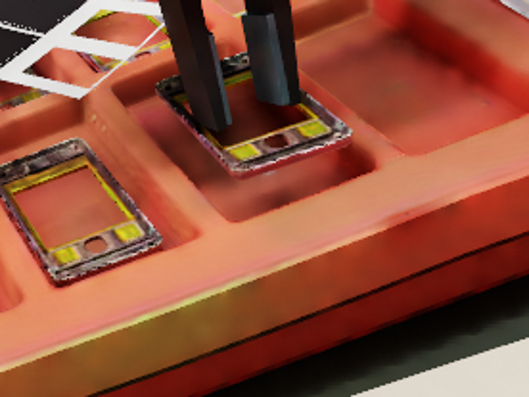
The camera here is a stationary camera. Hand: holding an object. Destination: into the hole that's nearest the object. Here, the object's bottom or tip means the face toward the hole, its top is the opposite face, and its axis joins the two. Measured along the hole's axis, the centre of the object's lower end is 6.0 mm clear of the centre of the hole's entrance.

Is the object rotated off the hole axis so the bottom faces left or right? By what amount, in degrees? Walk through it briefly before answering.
Bottom at (246, 116)
10 mm back along its center line: (244, 95)
If it were straight, that would be at (245, 96)
The difference has a component of 1.1 px left
At about 2.51 px/mm, that's 1.1 / 2.51 = 0.4 mm
Its top leans asin(0.4 / 10) = 2° that way, so its bottom points right
Answer: right, 2°

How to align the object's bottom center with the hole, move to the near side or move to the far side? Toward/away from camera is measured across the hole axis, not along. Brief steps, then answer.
Bottom at (246, 116), hole at (229, 121)
Gap along the axis ≈ 6.0 mm
Pushed straight in, it lands at (246, 127)
Its miss has a component of 8.2 px to the near side
Scale that way ≈ 1.29 px/mm
Offset = 8.2 / 1.29 = 6.4 mm
Answer: far side

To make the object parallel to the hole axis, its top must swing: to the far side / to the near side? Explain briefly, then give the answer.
If it were straight, the object would be seen about 56° from end-on
It's seen about 61° from end-on
Its top leans 61 - 56 = 5° to the far side, so its bottom points to the near side
Answer: near side

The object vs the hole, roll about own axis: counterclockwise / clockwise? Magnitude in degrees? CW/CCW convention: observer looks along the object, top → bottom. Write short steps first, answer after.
Across its bottom, its midline runs from (191, 134) to (301, 97)
Matched to the hole, that would run from (193, 136) to (299, 95)
So it's rolled about 5° clockwise
Answer: clockwise, 5°
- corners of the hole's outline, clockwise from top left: (104, 86), (226, 39), (384, 164), (233, 222)
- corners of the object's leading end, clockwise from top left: (152, 92), (253, 57), (358, 144), (236, 184)
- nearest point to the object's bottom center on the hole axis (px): (229, 109)
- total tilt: 5°
